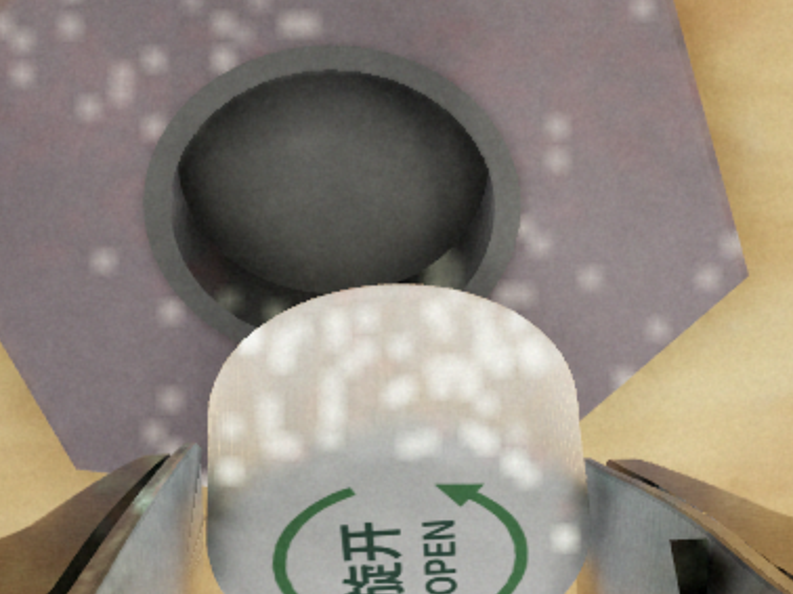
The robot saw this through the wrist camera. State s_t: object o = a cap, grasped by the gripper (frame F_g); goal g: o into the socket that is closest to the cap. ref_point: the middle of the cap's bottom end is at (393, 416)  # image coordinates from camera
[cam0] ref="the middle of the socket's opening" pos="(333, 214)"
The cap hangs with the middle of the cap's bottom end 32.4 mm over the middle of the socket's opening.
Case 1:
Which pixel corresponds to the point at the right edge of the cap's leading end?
(576, 411)
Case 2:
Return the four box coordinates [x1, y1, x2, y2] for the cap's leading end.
[208, 283, 576, 532]
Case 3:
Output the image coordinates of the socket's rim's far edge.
(336, 344)
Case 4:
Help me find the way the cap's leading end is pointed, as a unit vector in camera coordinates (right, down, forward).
[-0.07, -0.70, 0.71]
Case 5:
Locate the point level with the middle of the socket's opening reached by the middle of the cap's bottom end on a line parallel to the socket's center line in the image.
(386, 208)
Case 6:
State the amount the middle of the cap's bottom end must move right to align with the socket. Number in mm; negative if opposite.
-5.2
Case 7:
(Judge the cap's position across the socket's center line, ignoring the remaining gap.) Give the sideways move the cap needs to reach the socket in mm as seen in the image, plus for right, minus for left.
-5.2 mm
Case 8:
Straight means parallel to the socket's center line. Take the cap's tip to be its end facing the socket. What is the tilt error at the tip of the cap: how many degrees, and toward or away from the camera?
9° toward the camera
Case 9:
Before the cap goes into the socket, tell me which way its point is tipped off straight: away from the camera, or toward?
Toward
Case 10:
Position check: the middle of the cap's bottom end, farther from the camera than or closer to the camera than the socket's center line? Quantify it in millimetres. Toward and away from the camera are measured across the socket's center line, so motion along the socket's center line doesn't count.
closer, 0.7 mm
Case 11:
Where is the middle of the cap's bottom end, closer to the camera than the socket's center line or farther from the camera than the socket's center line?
closer
